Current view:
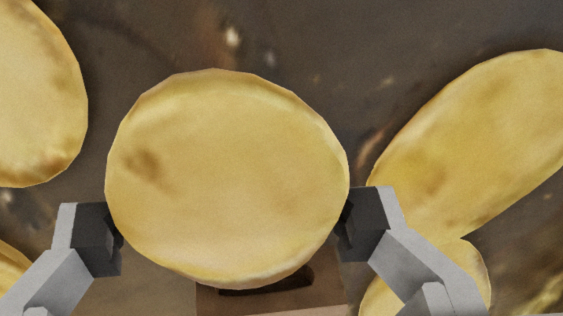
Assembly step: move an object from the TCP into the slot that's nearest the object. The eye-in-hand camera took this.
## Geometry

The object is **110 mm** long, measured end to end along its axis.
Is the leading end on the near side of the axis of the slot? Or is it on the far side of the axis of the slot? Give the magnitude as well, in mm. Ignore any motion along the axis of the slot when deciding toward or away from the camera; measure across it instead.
0.5 mm to the near side

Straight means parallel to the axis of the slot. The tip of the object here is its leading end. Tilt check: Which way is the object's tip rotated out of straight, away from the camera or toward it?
The tip is rotated 6.3° away from the camera.

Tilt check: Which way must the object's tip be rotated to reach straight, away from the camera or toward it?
The tip must be rotated 6.3° toward the camera.
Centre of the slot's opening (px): x=263, y=280
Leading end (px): x=247, y=282
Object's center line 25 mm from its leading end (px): x=242, y=259
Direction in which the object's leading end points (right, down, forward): [0.11, 0.43, 0.90]
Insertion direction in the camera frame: [0.12, 0.53, 0.84]
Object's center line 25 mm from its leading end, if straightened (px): x=241, y=252
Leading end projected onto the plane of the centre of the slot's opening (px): x=247, y=284
